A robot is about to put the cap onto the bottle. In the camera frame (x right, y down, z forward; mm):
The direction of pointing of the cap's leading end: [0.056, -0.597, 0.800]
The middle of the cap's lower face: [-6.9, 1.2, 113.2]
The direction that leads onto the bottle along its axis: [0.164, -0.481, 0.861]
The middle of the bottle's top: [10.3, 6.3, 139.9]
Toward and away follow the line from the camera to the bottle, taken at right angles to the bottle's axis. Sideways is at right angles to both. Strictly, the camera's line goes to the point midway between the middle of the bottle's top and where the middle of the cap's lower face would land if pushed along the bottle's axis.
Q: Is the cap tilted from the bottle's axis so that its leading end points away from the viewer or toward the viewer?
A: toward
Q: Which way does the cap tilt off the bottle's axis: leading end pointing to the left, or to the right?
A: left
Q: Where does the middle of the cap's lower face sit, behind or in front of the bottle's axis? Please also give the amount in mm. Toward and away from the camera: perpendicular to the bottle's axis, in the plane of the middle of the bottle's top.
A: in front, 14 mm
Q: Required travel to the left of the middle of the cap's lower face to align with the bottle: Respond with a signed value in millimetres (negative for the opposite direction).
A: -17
